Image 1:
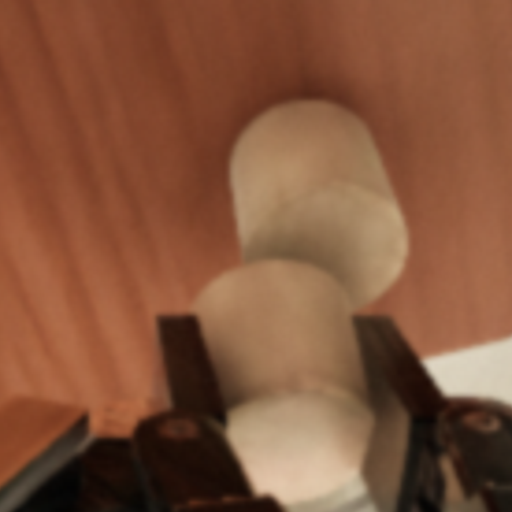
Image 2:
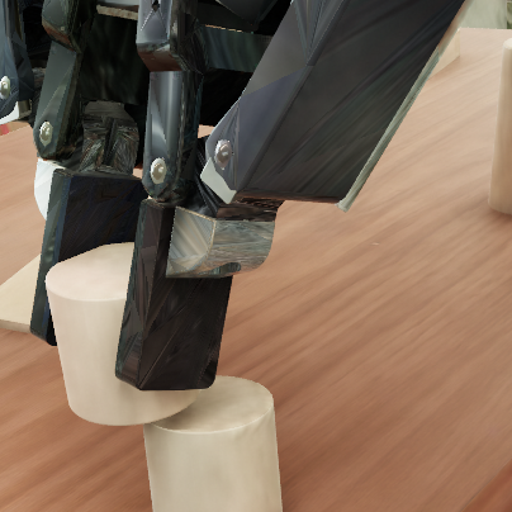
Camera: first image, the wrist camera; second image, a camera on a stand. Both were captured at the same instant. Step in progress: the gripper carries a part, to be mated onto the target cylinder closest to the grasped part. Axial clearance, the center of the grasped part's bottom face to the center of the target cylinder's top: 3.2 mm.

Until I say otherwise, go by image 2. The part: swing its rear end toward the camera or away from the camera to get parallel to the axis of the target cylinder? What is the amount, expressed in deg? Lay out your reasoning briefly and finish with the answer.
Leading end at [135, 393]
20 mm back along its center line: [122, 309]
If it were straight, that would be at [126, 307]
The difference has a component of 2.0 px toward the camera
At about 1.72 px/mm, that's 2.0 / 1.72 = 1.2 mm
Its rear end leans asin(1.2 / 20) = 3° that way, so its leading end points away from the camera
Final answer: Away, 3°

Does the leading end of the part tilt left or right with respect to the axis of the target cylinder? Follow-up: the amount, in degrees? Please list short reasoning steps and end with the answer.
Leading end at [135, 393]
20 mm back along its center line: [122, 309]
If it were straight, that would be at [126, 307]
The difference has a component of 4.2 px left
At about 4.77 px/mm, that's 4.2 / 4.77 = 0.9 mm
Its rear end leans asin(0.9 / 20) = 3° that way, so its leading end points right
Final answer: Right, 3°
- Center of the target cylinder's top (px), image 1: [326, 255]
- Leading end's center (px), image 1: [267, 321]
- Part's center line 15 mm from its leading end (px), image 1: [279, 384]
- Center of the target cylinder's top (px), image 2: [206, 402]
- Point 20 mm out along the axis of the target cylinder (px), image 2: [199, 316]
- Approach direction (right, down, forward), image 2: [0.07, 0.92, 0.39]
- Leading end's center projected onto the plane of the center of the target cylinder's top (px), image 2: [137, 406]
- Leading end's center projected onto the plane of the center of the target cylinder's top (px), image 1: [265, 309]
